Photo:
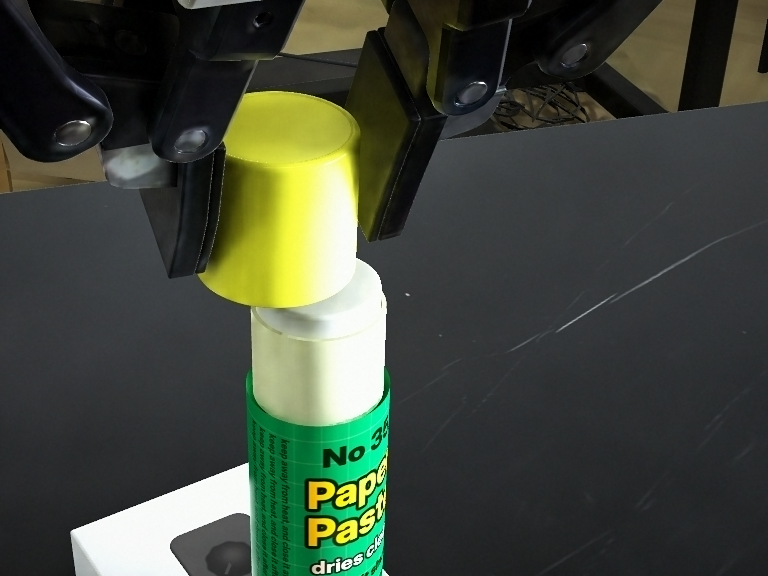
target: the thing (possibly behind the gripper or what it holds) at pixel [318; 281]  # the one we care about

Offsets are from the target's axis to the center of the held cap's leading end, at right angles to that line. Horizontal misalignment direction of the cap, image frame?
left

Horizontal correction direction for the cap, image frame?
right

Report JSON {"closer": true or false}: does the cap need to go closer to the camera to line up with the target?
{"closer": false}

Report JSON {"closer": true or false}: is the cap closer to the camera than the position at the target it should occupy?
{"closer": true}
